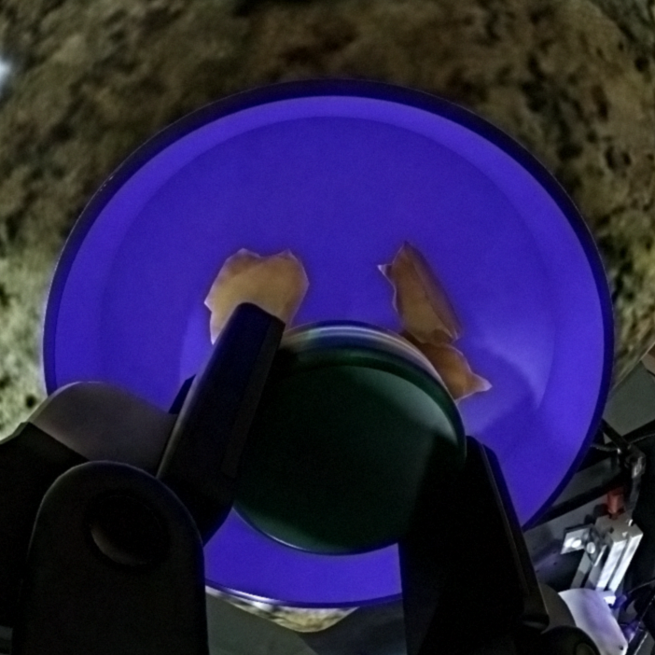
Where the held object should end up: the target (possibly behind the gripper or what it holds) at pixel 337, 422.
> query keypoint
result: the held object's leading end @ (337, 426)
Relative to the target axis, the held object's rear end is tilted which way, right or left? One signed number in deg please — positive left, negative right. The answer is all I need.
0
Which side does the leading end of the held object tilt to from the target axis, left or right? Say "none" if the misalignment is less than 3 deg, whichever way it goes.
none
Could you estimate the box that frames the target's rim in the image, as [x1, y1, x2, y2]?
[55, 95, 602, 602]
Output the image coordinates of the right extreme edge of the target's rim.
(601, 386)
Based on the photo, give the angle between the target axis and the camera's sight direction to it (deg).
31 deg
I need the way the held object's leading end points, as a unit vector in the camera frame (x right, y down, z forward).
[-0.13, -0.40, 0.91]
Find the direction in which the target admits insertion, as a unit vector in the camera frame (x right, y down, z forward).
[-0.14, -0.40, 0.90]
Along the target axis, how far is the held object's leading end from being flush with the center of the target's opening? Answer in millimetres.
1 mm
